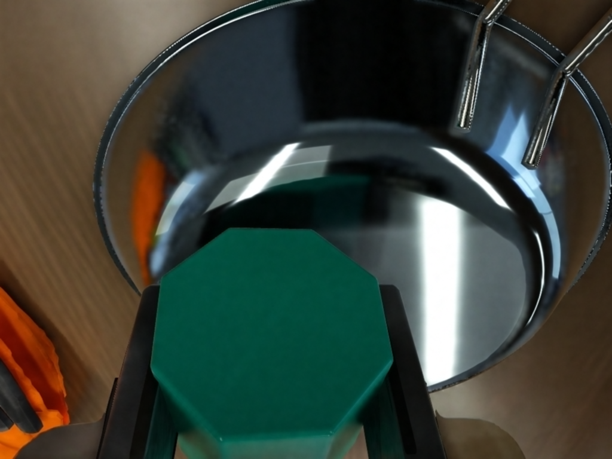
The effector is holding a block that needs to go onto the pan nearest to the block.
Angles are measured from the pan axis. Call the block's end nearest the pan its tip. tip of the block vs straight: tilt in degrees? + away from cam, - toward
-6°
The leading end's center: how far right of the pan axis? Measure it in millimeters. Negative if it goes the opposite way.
-18.0
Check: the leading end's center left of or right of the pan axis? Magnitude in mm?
18.0 mm left
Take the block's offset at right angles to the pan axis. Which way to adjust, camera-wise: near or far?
Far.
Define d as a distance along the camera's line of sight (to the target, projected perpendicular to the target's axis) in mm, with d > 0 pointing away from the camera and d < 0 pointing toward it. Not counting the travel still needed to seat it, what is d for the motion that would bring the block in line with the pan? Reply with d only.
15.1
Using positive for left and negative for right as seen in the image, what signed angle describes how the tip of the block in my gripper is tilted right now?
5°
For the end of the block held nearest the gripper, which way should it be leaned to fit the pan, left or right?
left
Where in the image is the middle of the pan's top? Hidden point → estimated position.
(346, 316)
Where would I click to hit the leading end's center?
(269, 286)
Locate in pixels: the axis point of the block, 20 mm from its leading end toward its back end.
(267, 375)
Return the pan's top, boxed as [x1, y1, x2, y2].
[158, 164, 544, 406]
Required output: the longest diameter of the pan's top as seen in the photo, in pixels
386
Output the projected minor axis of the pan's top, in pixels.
241
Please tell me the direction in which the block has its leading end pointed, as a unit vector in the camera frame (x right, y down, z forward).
[-0.04, -0.76, 0.65]
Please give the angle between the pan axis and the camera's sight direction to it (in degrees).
53
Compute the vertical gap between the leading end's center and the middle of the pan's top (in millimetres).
4.3
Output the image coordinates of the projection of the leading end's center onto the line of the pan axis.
(347, 331)
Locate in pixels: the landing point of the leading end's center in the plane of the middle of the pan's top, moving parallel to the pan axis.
(270, 271)
